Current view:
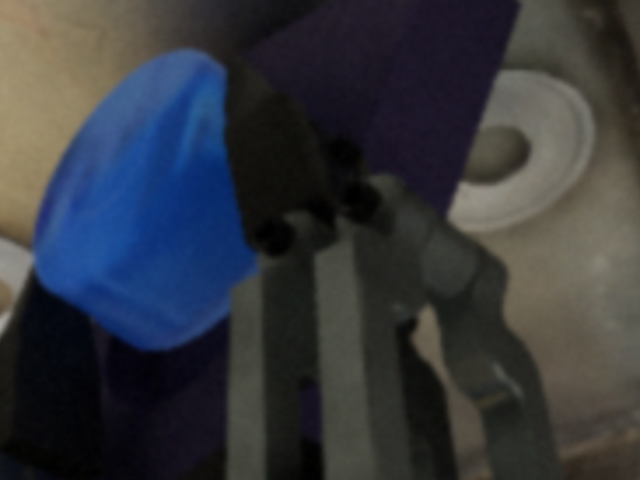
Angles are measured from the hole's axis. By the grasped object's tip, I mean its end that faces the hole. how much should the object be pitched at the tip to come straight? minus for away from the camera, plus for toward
+8°

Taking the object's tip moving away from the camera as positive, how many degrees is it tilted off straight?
8°

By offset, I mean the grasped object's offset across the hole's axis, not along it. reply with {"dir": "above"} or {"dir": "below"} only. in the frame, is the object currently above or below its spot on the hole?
{"dir": "above"}

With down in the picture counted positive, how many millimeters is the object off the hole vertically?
-11.9 mm

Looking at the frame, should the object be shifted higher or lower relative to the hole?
Lower
